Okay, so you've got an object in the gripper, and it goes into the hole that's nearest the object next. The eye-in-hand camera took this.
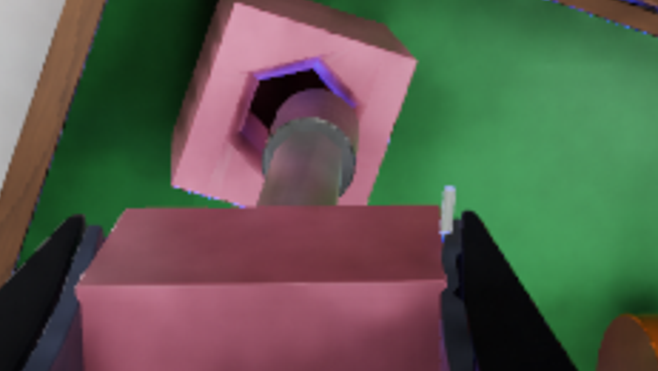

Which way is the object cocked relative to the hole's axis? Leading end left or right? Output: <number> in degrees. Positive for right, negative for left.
10.0
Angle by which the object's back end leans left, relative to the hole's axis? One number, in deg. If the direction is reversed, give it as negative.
10.0
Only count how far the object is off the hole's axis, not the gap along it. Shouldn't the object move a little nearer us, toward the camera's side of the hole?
Yes
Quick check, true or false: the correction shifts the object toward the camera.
True
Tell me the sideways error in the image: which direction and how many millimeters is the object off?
Right, 2.2 mm
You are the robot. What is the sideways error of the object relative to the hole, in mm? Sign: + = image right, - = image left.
+2.2 mm
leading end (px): (316, 130)
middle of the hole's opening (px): (296, 123)
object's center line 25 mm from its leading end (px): (300, 195)
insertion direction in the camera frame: [-0.19, -0.12, 0.97]
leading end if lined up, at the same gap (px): (298, 128)
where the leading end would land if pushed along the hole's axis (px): (314, 125)
